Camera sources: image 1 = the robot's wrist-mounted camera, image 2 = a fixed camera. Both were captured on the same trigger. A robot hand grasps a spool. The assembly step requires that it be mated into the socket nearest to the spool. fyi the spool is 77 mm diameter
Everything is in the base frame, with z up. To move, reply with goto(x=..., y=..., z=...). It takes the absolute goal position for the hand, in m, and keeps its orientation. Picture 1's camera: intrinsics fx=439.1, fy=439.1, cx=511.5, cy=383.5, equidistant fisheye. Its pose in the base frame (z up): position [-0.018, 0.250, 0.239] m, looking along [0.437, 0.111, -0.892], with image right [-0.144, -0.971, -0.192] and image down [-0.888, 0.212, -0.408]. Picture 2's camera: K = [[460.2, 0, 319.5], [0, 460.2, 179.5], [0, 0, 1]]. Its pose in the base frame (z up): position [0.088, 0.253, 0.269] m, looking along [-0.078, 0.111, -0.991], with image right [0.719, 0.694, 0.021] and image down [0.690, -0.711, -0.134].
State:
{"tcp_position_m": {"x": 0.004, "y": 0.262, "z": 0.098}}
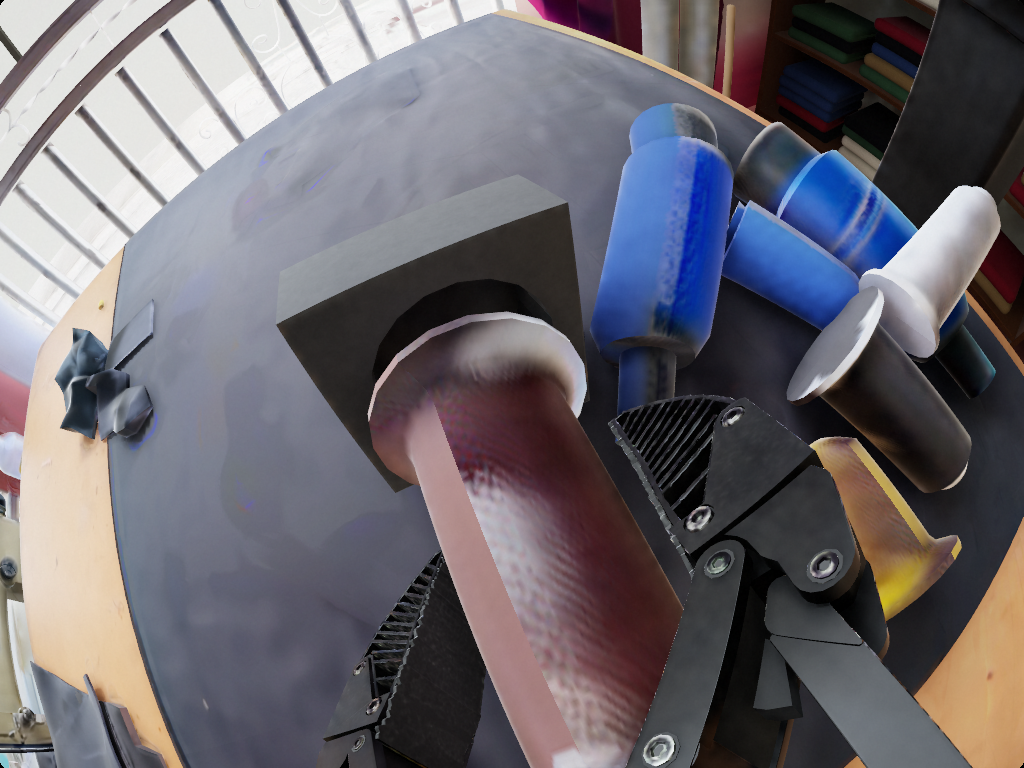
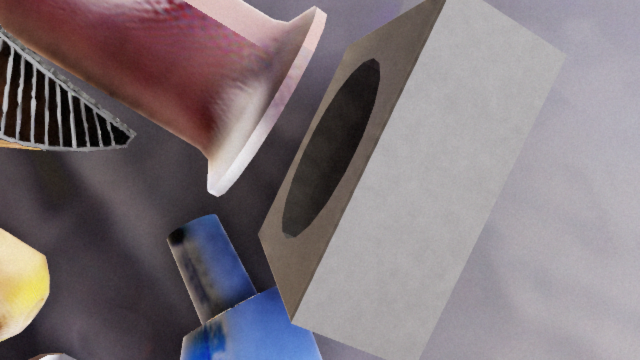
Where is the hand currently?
{"x": 0.004, "y": 0.262, "z": 0.098}

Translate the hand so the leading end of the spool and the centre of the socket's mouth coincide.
goto(x=0.029, y=0.268, z=0.084)
